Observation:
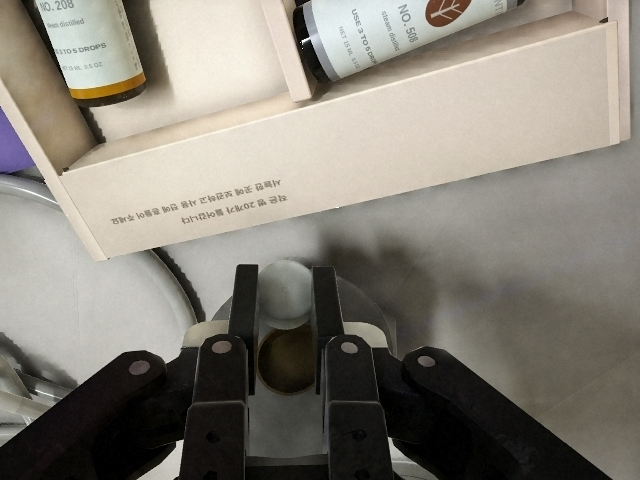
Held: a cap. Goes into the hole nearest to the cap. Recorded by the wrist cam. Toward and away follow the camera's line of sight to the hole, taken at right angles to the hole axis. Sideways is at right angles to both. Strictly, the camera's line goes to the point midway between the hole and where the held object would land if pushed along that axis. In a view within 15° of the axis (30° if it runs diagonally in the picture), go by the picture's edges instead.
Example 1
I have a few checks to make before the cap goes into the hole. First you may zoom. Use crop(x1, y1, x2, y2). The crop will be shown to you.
crop(160, 140, 440, 420)
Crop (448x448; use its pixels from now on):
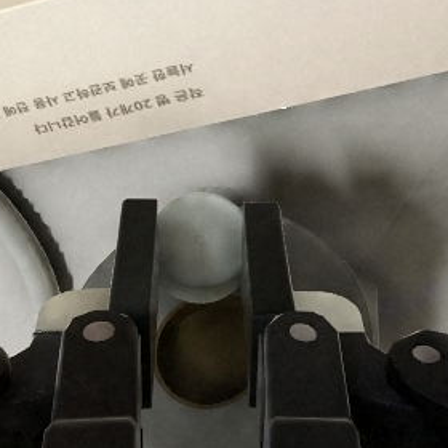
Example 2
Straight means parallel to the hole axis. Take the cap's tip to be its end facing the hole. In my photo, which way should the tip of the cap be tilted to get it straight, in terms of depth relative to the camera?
Toward the camera
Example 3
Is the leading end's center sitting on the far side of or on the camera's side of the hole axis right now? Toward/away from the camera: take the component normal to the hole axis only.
Far side
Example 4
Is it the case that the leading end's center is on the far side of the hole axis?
Yes
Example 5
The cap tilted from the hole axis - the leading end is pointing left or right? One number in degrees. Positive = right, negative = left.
-9
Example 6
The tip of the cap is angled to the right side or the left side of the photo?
It is angled to the left side.
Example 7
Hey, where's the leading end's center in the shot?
[200, 254]
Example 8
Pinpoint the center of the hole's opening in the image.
[210, 348]
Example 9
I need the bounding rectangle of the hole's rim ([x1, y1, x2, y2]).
[156, 296, 265, 404]
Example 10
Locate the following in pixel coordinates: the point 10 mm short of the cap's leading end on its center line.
[201, 238]
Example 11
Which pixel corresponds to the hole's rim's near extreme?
[236, 395]
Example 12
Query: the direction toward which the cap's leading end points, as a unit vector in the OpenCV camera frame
[-0.07, 0.44, 0.89]
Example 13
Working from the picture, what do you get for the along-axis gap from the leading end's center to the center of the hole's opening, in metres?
0.0138 m
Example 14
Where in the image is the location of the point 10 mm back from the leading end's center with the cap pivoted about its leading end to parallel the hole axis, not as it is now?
[190, 234]
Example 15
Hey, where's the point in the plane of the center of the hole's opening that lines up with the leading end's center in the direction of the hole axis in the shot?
[213, 279]
